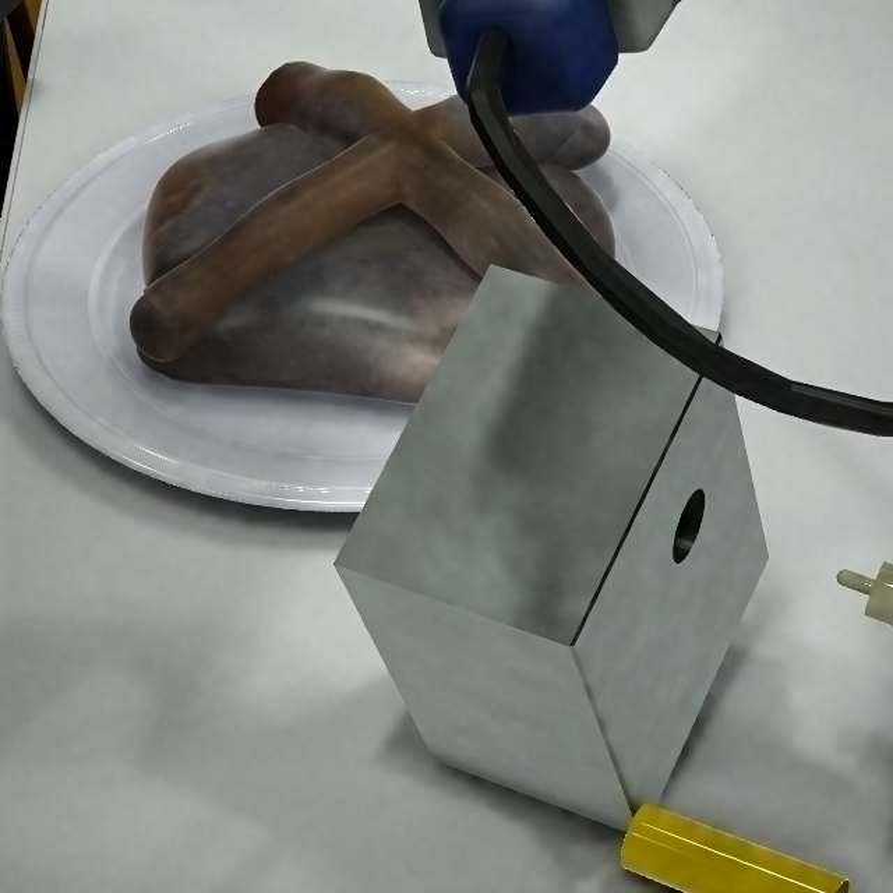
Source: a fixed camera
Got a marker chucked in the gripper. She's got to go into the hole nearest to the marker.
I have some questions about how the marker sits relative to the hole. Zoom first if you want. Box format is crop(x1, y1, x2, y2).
crop(583, 430, 893, 740)
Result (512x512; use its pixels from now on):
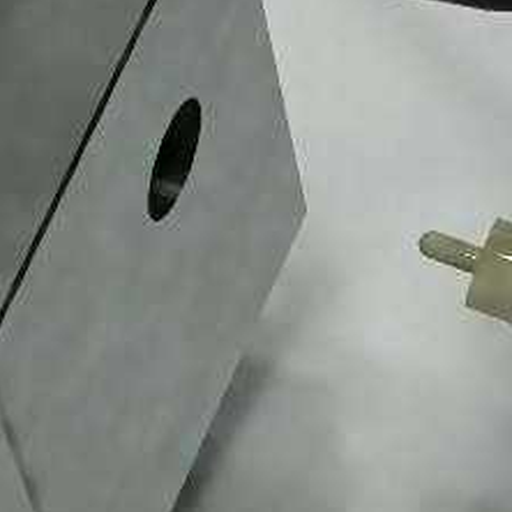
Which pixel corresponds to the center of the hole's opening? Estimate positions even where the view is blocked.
[174, 159]
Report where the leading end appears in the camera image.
[419, 239]
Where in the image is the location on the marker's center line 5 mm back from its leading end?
[459, 254]
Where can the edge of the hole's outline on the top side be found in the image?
[195, 97]
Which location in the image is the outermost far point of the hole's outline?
[192, 165]
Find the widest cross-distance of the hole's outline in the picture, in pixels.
129
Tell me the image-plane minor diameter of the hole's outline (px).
36
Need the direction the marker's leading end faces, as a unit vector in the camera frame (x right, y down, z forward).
[-0.91, -0.34, 0.24]
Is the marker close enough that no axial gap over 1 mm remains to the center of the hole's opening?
no
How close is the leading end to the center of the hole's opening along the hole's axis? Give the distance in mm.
31.6 mm
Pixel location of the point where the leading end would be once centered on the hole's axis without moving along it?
[418, 239]
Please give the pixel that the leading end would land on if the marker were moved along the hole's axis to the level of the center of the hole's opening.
[176, 160]
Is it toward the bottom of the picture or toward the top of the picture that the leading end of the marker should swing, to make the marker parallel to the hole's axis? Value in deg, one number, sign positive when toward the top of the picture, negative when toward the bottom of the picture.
-2.3
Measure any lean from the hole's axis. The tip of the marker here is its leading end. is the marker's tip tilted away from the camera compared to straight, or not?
no
